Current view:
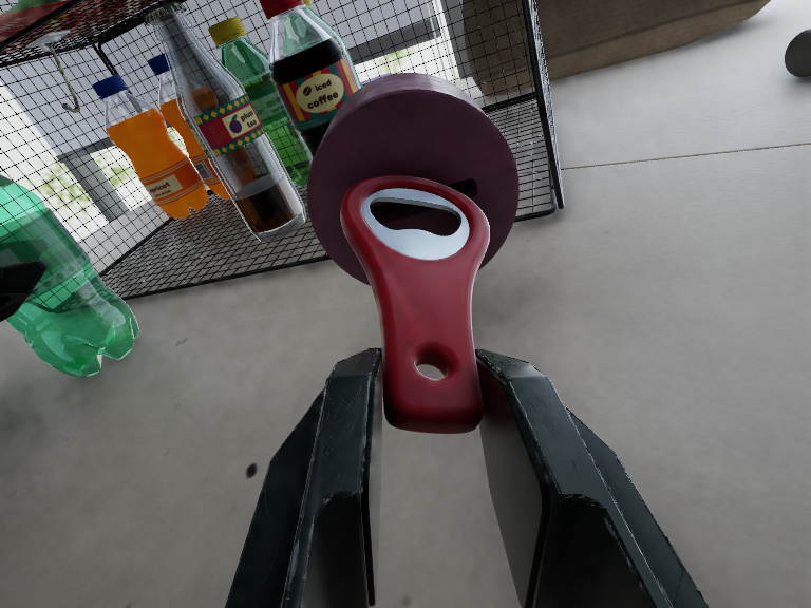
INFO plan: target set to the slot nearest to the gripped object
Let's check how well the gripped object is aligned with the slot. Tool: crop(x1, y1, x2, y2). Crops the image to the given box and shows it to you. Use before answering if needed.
crop(200, 40, 620, 460)
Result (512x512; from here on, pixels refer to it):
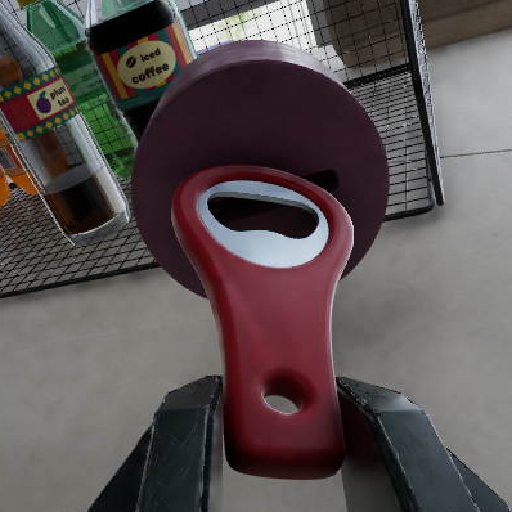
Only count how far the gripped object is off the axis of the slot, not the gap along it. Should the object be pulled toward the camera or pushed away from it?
pushed
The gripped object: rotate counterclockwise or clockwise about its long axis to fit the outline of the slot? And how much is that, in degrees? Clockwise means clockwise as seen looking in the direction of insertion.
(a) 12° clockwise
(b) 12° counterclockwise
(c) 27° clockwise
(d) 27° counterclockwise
d
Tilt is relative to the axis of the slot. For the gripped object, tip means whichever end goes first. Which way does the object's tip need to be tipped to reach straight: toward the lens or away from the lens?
Away from the lens, by 11°.
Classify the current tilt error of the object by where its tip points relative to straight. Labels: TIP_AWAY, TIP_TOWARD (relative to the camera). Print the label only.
TIP_TOWARD
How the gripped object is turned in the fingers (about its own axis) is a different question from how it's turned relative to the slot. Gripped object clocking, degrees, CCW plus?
-11°
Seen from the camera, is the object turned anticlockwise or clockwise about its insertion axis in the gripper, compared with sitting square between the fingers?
Clockwise
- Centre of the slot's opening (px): (260, 201)
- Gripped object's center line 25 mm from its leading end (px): (263, 220)
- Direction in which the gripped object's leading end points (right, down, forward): [-0.04, -0.69, 0.72]
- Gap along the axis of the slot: 3.2 mm
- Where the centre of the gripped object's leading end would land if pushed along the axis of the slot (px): (258, 168)
